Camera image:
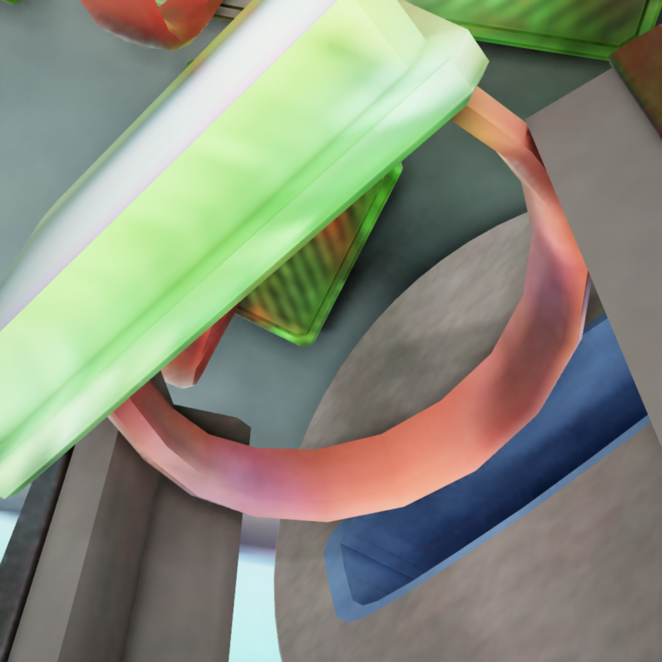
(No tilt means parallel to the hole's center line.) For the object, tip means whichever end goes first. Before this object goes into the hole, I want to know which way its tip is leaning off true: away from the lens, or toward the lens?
Toward the lens
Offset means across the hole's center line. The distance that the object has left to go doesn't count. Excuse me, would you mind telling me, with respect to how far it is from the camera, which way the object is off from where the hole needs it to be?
Too near the camera
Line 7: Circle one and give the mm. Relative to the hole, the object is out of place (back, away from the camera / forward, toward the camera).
Forward, toward the camera, 1 mm
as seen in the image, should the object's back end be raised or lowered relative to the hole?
it should be lowered.
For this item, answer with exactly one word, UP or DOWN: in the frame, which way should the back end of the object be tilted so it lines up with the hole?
DOWN
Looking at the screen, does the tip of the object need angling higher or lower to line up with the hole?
Higher
